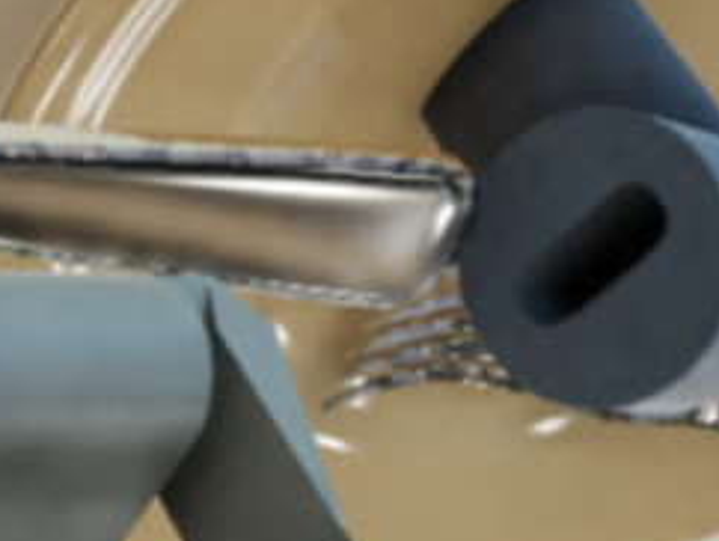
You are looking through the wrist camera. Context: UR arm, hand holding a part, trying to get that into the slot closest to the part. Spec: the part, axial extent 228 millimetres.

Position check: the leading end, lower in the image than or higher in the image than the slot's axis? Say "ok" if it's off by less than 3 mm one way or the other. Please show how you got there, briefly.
Leading end at (459, 236), slot at (589, 256)
Gap along the axis ≈ 28.1 mm
Pushed straight in, it lands at (576, 253)
Its miss has a component of 1.0 px toward the top of the picture
Scale that way ≈ 8.06 px/mm
Offset = 1.0 / 8.06 = 0.1 mm
So: ok
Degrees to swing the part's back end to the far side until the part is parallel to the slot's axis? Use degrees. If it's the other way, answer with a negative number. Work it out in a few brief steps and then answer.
If it were straight, the part would be seen about 31° from end-on
It's seen about 43° from end-on
Its back end leans 43 - 31 = 12° to the far side, so its leading end points to the near side
So: -12
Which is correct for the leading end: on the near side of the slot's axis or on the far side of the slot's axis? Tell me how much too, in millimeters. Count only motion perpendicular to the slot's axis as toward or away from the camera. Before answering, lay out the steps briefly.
Leading end at (459, 236), slot at (589, 256)
Gap along the axis ≈ 28.1 mm
Pushed straight in, it lands at (576, 253)
Its miss has a component of 12.5 px to the far side
Scale that way ≈ 7.53 px/mm
Offset = 12.5 / 7.53 = 1.7 mm
So: Far side, 1.7 mm
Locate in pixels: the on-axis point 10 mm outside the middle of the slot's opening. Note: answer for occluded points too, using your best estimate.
(550, 250)
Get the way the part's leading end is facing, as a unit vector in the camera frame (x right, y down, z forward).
[0.82, 0.11, 0.56]
